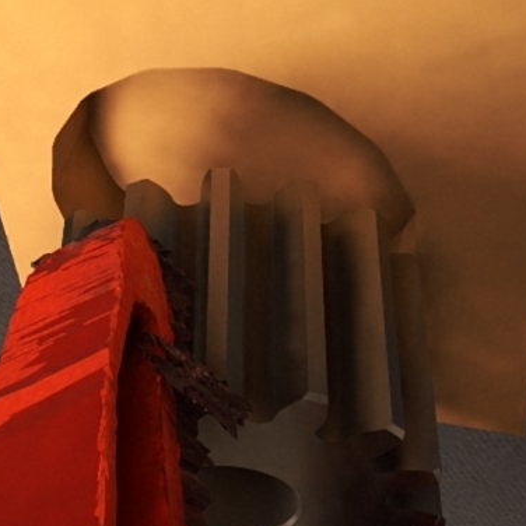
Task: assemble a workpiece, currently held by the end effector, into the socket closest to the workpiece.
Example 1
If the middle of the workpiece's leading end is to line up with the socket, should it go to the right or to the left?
Left
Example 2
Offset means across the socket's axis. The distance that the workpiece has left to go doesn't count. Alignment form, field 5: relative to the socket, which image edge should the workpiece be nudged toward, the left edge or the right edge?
Left edge
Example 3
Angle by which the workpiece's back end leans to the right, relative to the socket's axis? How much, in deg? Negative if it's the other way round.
14
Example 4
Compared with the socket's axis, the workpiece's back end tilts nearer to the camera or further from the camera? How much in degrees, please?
0 degrees
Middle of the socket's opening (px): (226, 216)
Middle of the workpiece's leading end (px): (225, 296)
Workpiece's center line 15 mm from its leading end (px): (223, 412)
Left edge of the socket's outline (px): (50, 153)
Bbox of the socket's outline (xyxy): [51, 67, 415, 339]
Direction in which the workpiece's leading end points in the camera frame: [0.08, -0.77, 0.63]
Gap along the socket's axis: 11 mm
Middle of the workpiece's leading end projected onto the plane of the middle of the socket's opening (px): (250, 225)
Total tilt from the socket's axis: 14 degrees
